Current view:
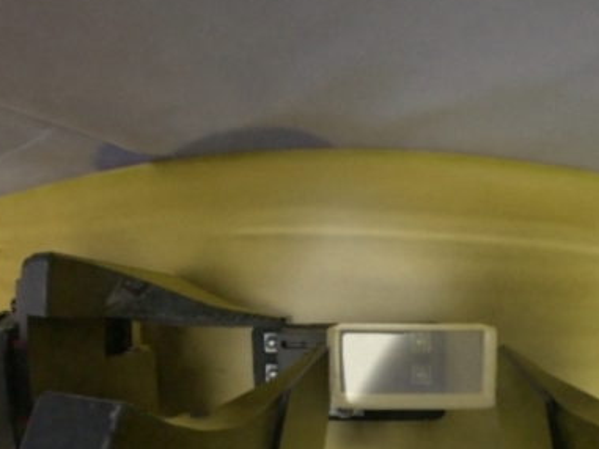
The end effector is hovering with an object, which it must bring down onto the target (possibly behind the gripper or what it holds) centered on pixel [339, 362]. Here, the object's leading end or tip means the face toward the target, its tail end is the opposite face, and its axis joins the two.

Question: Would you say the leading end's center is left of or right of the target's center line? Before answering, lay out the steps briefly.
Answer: Leading end at (411, 360), target at (339, 362)
Gap along the axis ≈ 3.1 mm
Pushed straight on, it lands at (411, 359)
Its miss has a component of 72.4 px right
Scale that way ≈ 2.19 px/mm
Offset = 72.4 / 2.19 = 33.1 mm
Answer: Right
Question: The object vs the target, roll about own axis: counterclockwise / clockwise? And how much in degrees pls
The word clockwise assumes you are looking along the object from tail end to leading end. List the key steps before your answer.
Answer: Across its leading end, its midline runs from (337, 359) to (485, 360)
Matched to the target, that would run from (337, 360) to (485, 358)
So it's rolled about 1° clockwise
Answer: Clockwise, 1°
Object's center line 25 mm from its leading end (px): (412, 369)
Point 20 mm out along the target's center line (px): (330, 369)
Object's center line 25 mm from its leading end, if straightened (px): (412, 369)
